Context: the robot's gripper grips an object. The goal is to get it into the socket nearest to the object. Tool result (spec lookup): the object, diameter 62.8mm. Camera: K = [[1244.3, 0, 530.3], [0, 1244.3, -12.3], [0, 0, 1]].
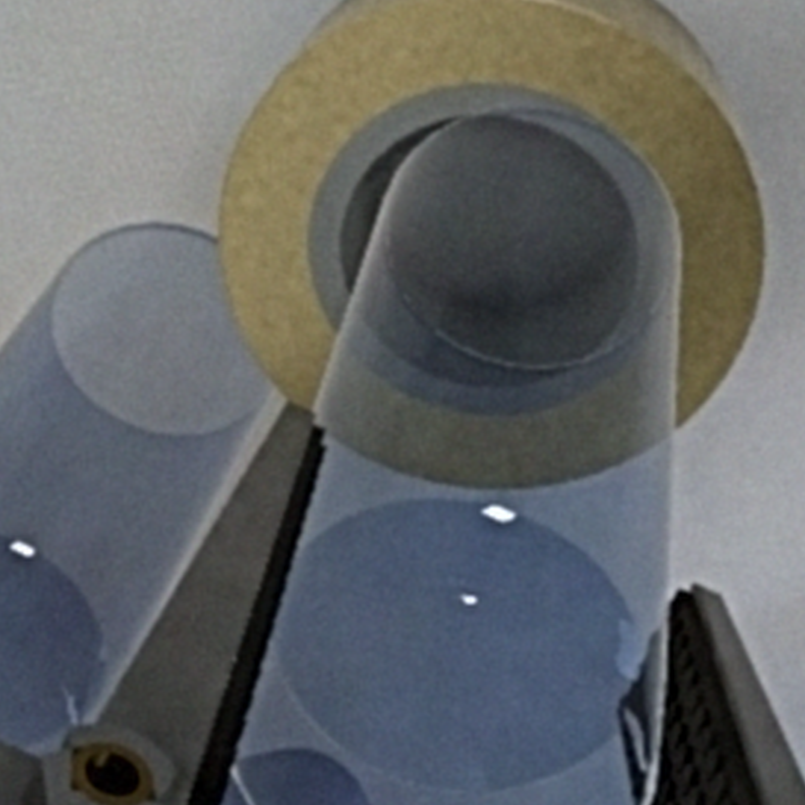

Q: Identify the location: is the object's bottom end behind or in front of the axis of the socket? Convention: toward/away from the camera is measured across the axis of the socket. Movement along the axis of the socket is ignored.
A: In front
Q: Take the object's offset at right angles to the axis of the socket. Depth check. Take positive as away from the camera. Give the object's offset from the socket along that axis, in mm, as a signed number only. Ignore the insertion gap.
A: -6.6
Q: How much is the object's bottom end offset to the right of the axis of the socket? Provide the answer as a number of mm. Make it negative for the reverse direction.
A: 8.2
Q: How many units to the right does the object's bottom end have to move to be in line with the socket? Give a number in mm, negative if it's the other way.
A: -8.2
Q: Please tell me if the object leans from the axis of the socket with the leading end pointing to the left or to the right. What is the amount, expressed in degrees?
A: 2° right
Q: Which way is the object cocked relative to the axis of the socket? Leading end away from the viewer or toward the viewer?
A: Toward
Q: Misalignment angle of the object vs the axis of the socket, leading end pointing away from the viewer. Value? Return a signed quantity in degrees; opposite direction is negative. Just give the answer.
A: -4
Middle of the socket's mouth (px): (488, 255)
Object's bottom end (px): (529, 241)
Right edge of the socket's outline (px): (637, 277)
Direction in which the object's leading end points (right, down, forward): [0.09, -0.32, 0.94]
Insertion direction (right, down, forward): [0.05, -0.26, 0.96]
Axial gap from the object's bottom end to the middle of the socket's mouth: 3.8 mm
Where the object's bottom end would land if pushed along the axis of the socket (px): (530, 233)
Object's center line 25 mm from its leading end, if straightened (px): (522, 301)
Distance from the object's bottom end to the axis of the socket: 10.5 mm
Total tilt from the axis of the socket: 4°
